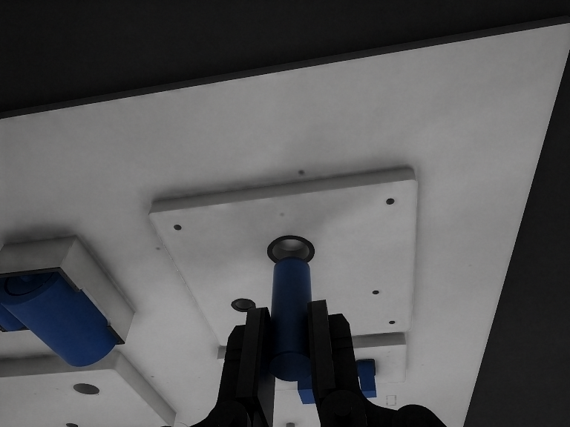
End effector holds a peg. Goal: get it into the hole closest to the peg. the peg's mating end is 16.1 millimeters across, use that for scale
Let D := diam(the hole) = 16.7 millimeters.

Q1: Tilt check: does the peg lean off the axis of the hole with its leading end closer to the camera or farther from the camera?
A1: Farther
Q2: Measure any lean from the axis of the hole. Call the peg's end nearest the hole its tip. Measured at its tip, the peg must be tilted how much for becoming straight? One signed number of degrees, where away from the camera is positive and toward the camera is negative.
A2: -10.7°
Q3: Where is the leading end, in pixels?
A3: (291, 270)
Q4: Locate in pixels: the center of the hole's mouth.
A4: (290, 251)
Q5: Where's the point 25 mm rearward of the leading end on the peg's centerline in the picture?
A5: (291, 312)
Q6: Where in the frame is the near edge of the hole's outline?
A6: (290, 239)
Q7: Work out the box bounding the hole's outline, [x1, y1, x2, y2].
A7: [272, 239, 309, 263]
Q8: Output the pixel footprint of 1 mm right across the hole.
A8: 2.2
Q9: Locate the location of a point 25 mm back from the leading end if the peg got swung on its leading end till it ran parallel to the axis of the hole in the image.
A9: (291, 319)
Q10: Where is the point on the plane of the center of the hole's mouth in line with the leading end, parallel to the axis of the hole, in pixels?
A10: (291, 251)
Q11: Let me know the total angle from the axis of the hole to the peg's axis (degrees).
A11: 10.7
